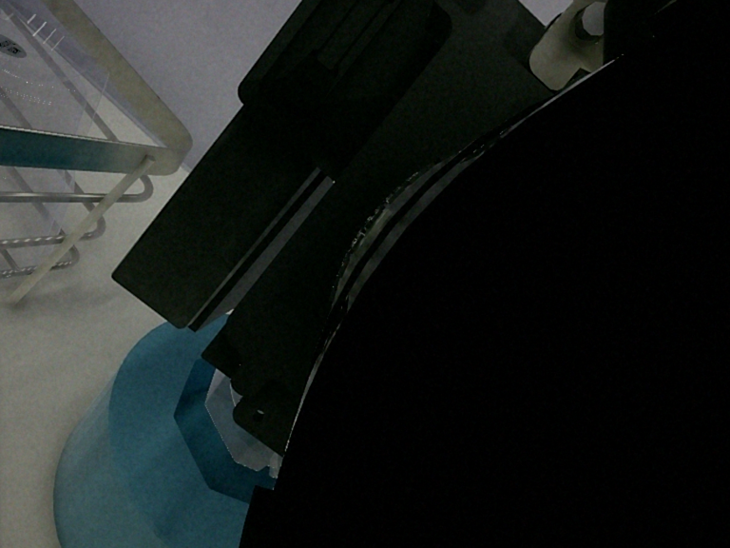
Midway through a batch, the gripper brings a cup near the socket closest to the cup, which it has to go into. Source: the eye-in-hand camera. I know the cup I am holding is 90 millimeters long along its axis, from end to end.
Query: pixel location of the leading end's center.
(274, 409)
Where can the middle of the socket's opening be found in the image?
(260, 420)
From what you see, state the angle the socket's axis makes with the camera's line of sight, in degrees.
45
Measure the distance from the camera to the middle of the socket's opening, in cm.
20.2 cm
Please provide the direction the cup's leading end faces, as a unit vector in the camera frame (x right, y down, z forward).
[-0.64, 0.66, 0.39]
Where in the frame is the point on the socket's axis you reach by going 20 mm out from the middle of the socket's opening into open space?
(286, 395)
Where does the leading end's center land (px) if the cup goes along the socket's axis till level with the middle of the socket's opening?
(266, 416)
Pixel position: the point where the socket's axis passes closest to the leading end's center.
(268, 413)
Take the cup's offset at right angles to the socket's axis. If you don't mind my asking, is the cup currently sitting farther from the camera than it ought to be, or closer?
farther
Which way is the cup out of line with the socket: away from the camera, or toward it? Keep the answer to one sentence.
It is out of line away from the camera.
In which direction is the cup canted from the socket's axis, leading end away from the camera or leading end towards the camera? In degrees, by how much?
1 deg away
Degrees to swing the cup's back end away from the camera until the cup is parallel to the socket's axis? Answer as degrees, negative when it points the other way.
1
